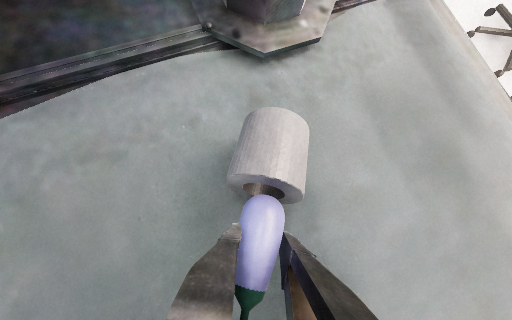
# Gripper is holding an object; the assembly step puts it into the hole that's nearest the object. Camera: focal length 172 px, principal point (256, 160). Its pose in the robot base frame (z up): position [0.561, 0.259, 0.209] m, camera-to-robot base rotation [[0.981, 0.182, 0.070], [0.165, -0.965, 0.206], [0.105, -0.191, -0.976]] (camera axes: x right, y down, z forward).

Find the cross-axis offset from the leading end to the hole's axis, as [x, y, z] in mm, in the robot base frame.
[-3.7, 0.7, 1.6]
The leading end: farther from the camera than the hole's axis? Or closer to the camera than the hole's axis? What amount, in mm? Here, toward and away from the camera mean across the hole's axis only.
Hard to tell from this view: somewhere between 1 mm closer and 10 mm farther. I'd look again from closer, or from another side.
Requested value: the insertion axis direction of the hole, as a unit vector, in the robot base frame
[0.08, 0.96, -0.27]
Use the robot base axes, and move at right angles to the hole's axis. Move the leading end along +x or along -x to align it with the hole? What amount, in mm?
-x, 4 mm
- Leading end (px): (266, 196)
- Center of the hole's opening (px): (263, 191)
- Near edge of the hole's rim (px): (264, 184)
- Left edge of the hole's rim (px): (242, 187)
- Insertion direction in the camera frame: [0.21, -0.86, 0.47]
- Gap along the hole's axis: 2 mm
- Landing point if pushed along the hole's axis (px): (267, 193)
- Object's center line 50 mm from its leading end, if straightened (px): (253, 264)
